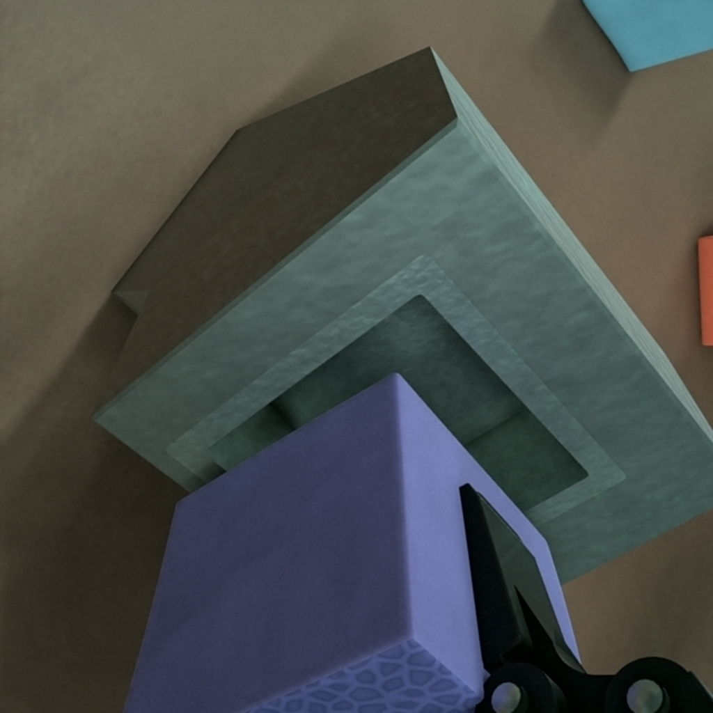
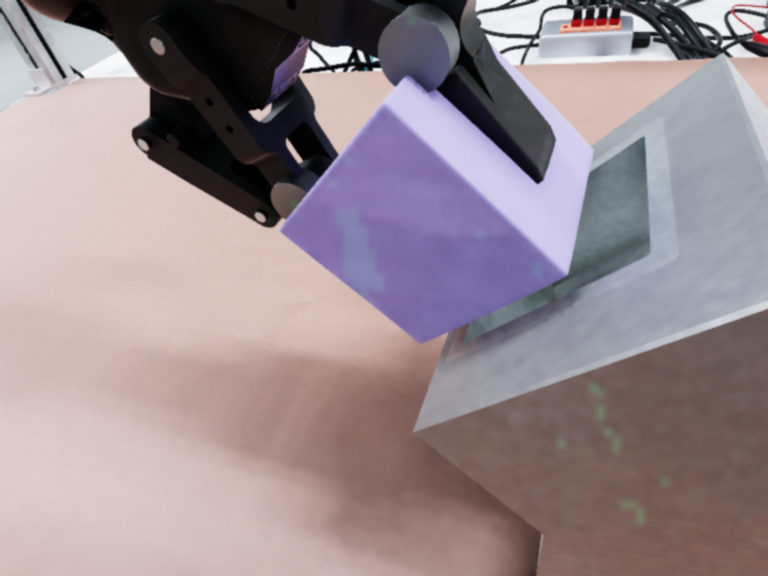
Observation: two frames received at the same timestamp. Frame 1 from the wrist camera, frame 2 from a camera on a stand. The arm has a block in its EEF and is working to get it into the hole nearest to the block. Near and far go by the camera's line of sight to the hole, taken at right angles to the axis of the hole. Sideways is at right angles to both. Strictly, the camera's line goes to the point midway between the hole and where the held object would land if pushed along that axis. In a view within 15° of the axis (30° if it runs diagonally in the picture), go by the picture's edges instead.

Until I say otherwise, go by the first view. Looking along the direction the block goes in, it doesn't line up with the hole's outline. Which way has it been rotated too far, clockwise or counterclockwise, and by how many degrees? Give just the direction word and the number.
clockwise 3.9
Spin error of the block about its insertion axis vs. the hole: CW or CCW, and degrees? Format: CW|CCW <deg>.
CW 3.9
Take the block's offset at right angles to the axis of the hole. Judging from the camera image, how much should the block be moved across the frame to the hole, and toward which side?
8.0 mm toward the right
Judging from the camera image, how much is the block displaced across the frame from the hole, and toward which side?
8.0 mm toward the left
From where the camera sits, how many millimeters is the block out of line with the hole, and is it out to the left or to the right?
8.0 mm, to the left
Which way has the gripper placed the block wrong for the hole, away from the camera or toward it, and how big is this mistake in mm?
Away from the camera, 10.6 mm.
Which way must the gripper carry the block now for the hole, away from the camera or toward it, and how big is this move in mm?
Toward the camera, 10.6 mm.
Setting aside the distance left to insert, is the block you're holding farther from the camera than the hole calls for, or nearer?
Farther
